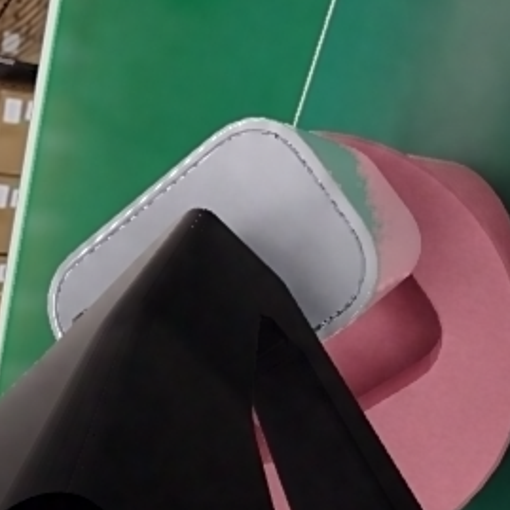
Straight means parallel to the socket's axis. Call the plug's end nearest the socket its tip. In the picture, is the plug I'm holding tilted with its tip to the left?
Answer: No
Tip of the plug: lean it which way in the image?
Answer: Left
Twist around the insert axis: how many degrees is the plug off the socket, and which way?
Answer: 2°, counterclockwise
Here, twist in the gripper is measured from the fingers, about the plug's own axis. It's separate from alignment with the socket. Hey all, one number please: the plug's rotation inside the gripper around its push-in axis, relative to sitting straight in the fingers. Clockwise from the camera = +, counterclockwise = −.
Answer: -3°
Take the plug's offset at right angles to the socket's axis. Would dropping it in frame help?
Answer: Yes
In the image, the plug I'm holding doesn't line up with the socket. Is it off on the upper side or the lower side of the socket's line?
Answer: upper
